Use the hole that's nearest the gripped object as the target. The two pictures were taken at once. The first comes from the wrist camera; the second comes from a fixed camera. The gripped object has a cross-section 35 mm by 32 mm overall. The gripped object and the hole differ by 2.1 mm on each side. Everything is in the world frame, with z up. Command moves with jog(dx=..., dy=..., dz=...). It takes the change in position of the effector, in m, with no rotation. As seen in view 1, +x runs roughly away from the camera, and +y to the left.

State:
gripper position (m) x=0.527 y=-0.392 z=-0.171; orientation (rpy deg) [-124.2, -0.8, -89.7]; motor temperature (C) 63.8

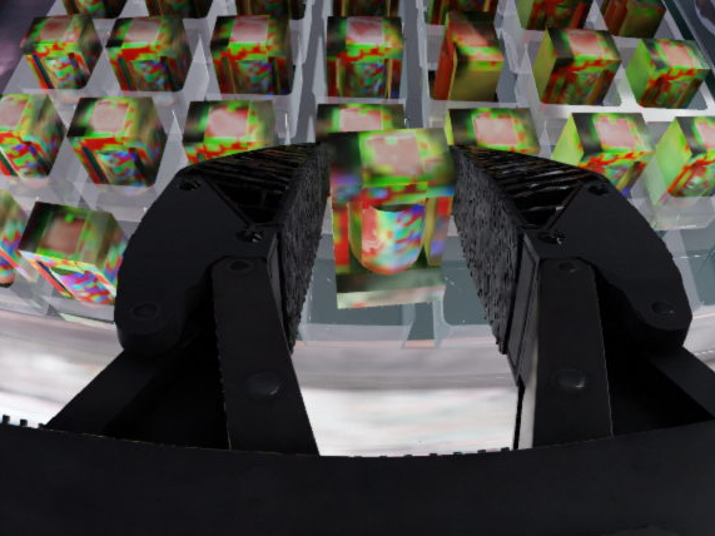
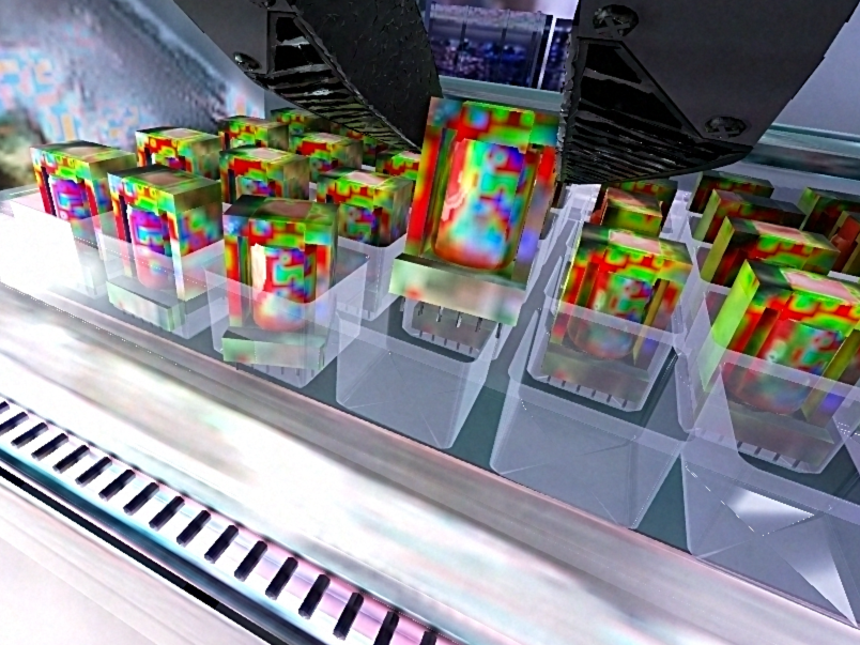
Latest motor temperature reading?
63.8 C
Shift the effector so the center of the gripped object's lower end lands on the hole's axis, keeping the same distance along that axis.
jog(dx=0.001, dy=0.009, dz=0.000)
